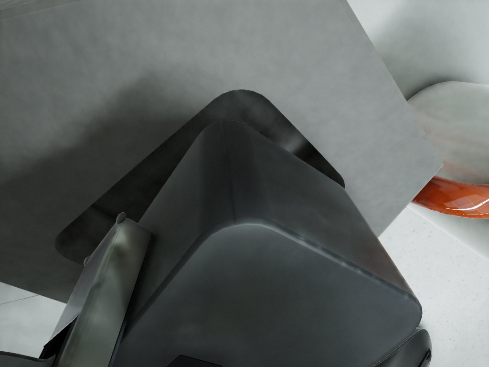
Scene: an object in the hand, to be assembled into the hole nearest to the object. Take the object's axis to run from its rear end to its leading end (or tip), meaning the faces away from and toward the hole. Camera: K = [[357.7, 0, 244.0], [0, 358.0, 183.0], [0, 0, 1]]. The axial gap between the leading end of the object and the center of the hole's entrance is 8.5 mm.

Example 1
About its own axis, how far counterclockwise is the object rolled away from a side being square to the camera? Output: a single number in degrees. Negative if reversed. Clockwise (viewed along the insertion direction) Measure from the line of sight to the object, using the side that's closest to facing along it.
-36
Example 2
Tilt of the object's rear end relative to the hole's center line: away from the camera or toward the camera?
Toward
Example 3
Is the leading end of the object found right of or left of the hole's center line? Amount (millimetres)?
Right, 3.9 mm
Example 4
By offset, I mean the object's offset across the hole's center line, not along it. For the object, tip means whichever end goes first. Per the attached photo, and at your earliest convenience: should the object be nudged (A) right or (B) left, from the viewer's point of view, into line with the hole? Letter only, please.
B
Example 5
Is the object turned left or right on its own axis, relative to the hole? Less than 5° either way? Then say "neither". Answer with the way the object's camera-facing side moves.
Left
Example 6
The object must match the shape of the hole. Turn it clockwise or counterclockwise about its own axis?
Clockwise
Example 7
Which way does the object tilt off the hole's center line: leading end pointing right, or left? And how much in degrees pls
Right, 1°
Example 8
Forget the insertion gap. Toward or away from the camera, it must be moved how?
Toward the camera
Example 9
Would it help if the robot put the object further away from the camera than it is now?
No
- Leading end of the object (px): (213, 253)
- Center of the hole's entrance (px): (198, 219)
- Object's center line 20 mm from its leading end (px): (217, 308)
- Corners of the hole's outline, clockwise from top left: (40, 248), (244, 72), (355, 191), (173, 302)
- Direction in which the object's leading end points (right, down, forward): [-0.11, -0.51, 0.85]
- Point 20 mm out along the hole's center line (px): (201, 277)
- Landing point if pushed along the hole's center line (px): (212, 231)
